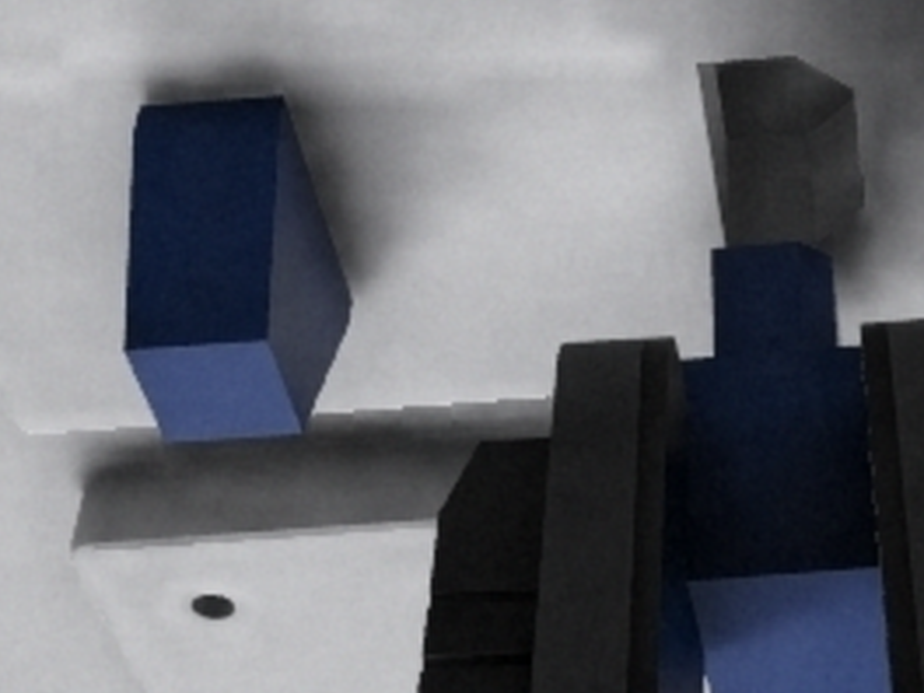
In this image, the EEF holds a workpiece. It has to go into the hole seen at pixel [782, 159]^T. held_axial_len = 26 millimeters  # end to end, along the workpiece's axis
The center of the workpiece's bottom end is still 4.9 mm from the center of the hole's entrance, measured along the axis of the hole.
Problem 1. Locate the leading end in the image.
(780, 311)
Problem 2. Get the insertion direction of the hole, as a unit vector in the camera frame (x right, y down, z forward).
[-0.01, -0.71, 0.70]
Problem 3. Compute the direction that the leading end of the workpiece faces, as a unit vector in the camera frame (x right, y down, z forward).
[-0.03, -0.78, 0.63]
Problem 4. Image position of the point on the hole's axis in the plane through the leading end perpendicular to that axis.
(785, 212)
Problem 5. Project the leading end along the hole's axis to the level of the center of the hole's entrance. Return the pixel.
(778, 258)
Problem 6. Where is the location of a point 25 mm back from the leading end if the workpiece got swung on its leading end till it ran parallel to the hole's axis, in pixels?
(791, 619)
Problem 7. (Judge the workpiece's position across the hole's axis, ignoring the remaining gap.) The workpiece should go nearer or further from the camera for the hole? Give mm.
Nearer, 10.4 mm.
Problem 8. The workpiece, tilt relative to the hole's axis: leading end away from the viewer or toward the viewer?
Toward
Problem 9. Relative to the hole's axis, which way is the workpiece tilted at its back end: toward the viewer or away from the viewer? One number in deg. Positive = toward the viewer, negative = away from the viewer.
-6
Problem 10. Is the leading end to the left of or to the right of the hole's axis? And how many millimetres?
Left, 0.6 mm
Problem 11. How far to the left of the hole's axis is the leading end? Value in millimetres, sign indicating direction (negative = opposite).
0.6
